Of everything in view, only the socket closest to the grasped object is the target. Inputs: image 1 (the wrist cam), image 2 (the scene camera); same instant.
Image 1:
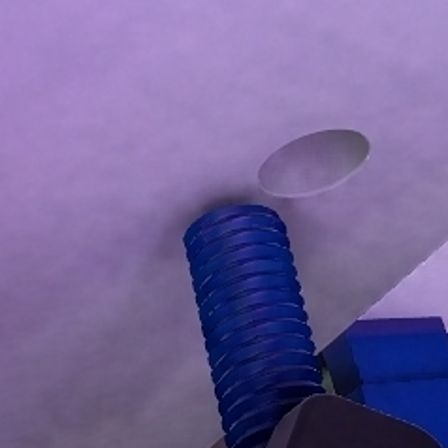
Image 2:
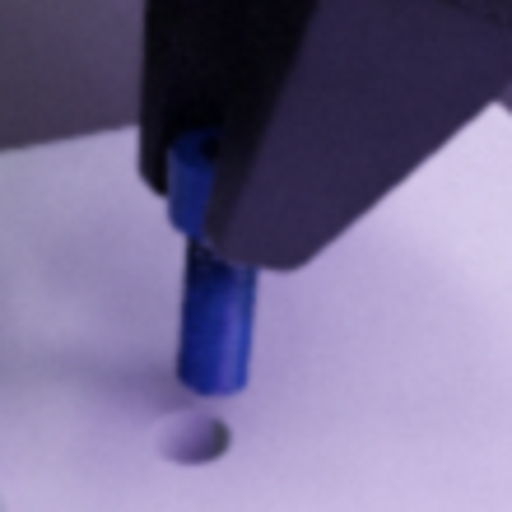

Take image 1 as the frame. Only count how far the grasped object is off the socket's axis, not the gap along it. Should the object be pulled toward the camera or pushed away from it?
pulled
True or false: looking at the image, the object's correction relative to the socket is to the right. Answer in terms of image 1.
True
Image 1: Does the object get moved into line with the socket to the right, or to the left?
right
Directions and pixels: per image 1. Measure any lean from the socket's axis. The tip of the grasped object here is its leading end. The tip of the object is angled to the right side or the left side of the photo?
It is angled to the right side.
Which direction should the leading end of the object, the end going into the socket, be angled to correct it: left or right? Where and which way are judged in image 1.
left
